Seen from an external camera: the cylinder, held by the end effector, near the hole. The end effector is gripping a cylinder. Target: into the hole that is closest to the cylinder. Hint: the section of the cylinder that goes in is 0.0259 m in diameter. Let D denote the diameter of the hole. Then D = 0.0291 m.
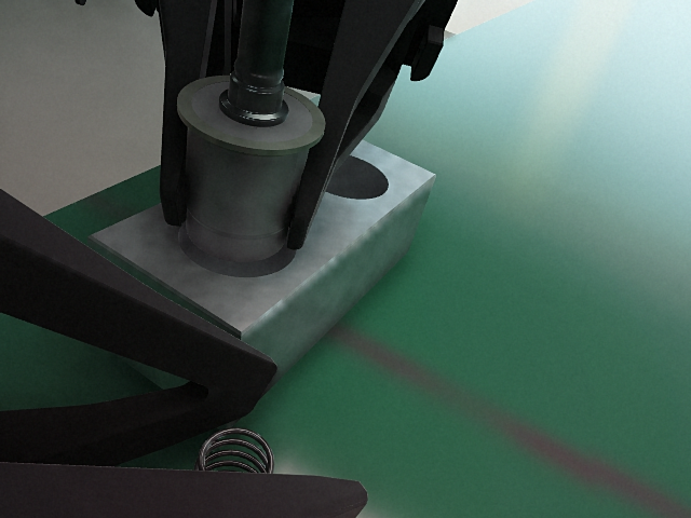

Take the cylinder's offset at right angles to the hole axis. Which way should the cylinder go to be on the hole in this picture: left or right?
right

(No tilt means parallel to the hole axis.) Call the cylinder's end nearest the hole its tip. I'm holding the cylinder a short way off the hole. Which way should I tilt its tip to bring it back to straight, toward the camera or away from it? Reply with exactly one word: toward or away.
toward
